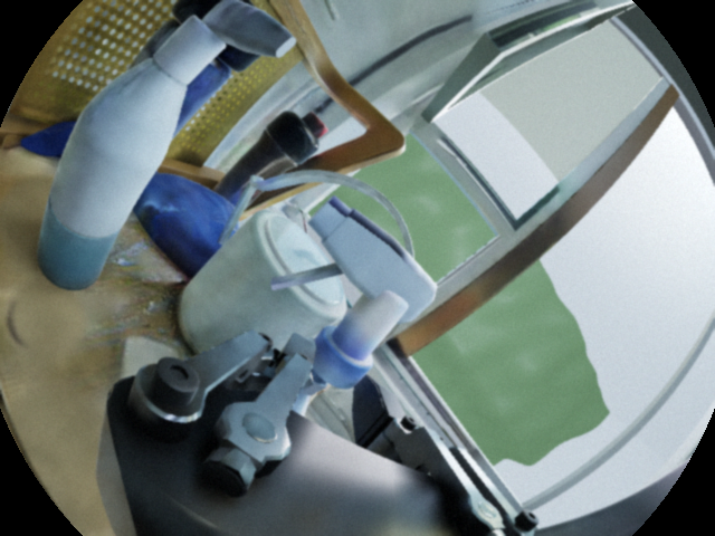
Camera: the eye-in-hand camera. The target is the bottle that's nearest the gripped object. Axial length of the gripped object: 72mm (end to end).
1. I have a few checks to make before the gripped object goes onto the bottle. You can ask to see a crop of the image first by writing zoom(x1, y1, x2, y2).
zoom(250, 220, 550, 520)
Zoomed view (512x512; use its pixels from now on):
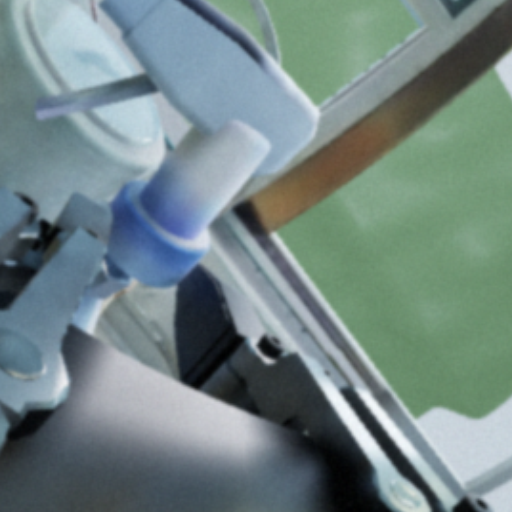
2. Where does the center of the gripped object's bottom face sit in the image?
(139, 249)
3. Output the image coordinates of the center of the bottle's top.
(110, 250)
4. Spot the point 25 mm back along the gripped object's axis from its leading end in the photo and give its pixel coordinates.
(187, 192)
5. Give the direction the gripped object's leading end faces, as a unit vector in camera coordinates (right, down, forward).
[-0.59, 0.79, 0.16]
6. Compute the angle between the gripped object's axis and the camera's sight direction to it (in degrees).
61°
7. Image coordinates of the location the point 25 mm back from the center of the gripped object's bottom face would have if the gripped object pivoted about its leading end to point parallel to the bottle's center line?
(203, 208)
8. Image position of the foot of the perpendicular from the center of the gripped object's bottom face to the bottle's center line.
(137, 233)
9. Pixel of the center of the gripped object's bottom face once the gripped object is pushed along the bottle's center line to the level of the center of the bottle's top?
(111, 265)
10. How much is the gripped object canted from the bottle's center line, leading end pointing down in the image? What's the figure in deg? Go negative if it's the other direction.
16
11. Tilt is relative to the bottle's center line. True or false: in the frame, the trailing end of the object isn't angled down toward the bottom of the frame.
True
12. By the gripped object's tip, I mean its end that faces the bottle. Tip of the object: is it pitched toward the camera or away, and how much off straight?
Away, 2°
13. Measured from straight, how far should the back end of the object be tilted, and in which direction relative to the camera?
2°, away from the camera
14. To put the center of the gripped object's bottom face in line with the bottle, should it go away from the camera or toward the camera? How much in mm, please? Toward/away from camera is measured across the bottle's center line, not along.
away, 5 mm
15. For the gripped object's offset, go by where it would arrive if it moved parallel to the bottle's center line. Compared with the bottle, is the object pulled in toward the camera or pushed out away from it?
Pulled in
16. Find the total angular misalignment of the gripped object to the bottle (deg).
16°
